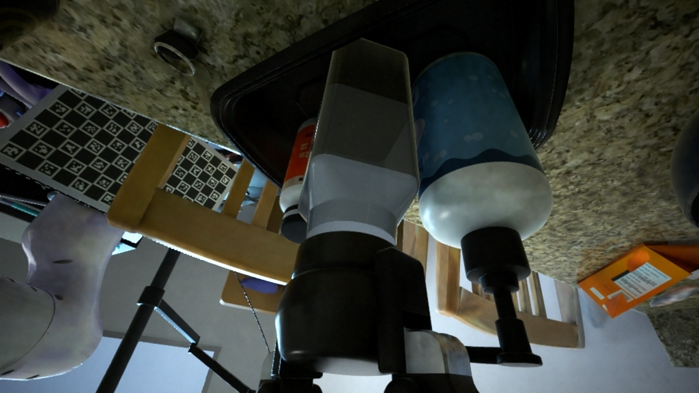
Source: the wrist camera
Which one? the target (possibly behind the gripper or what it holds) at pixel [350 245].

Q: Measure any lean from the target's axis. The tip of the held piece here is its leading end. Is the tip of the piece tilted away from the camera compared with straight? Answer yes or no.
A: yes

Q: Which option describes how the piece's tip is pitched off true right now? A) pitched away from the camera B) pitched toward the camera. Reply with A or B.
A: A

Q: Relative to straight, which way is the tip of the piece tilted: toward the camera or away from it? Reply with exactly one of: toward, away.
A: away
